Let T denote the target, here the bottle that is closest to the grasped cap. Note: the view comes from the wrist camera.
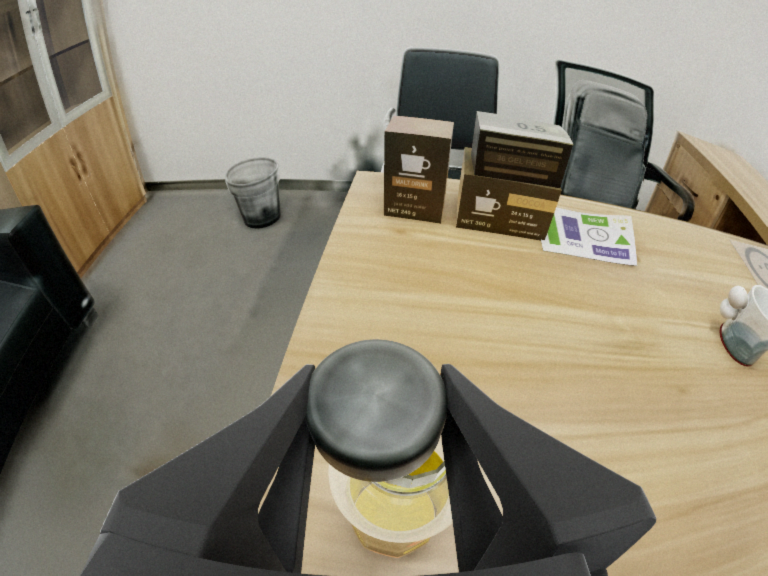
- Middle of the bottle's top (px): (411, 432)
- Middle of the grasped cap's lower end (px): (376, 419)
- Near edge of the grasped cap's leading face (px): (368, 482)
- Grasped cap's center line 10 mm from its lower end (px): (375, 406)
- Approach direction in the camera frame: [-0.01, 0.69, 0.73]
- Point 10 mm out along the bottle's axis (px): (413, 422)
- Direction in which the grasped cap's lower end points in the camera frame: [0.00, 0.68, 0.73]
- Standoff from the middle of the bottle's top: 19.1 mm
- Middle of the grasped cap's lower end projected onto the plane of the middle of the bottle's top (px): (376, 439)
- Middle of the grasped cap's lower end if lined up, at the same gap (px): (415, 411)
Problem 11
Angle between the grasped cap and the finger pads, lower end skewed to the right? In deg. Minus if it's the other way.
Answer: 1
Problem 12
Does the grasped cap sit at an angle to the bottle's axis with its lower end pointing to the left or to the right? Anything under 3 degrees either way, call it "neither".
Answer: neither
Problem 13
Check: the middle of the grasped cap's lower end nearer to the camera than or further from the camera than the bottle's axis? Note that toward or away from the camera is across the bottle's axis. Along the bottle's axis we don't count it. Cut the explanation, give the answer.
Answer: Nearer
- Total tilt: 1 degree
